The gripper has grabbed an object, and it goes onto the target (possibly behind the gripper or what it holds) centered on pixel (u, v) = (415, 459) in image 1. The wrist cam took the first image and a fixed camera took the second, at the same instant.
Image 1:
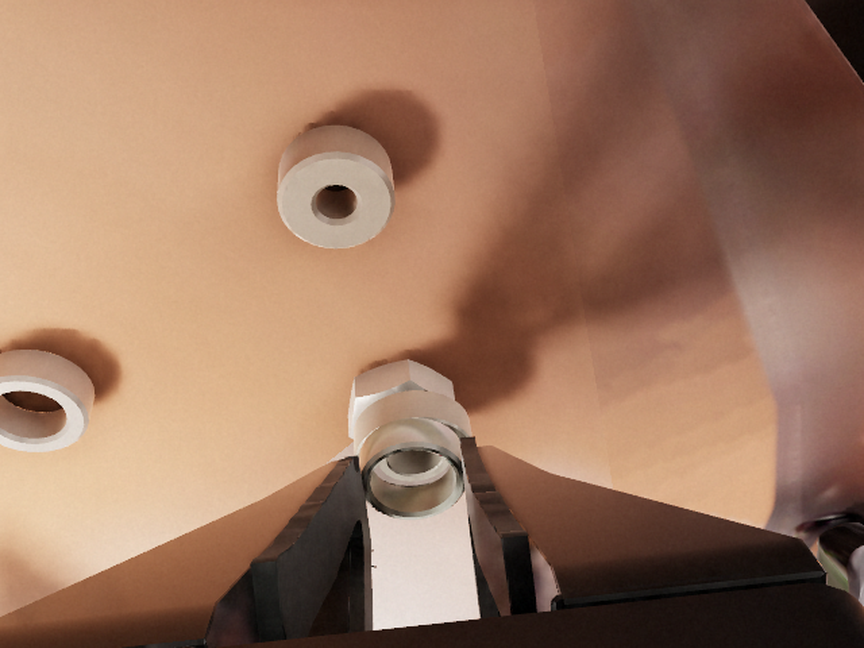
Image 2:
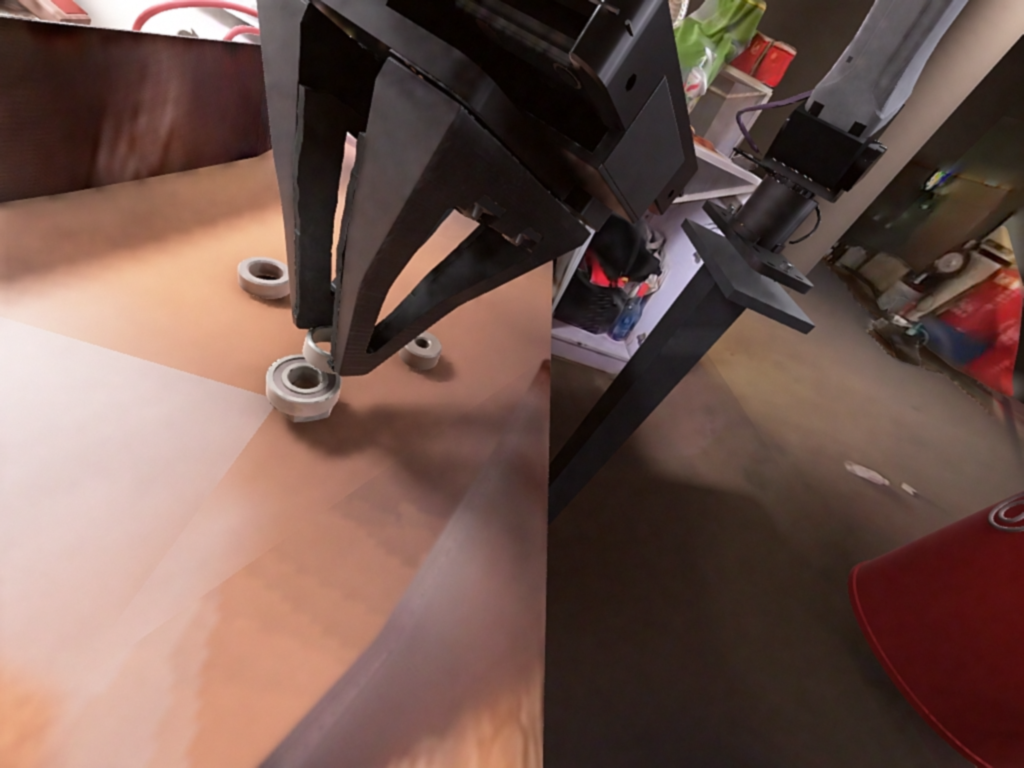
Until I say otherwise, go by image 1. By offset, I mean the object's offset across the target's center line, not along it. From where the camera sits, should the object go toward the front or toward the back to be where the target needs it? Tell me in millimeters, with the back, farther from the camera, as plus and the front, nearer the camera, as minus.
+8.3 mm
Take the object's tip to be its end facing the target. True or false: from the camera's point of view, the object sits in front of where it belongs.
True
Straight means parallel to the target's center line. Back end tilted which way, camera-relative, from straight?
Toward the camera.
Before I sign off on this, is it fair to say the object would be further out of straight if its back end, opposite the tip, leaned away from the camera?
No
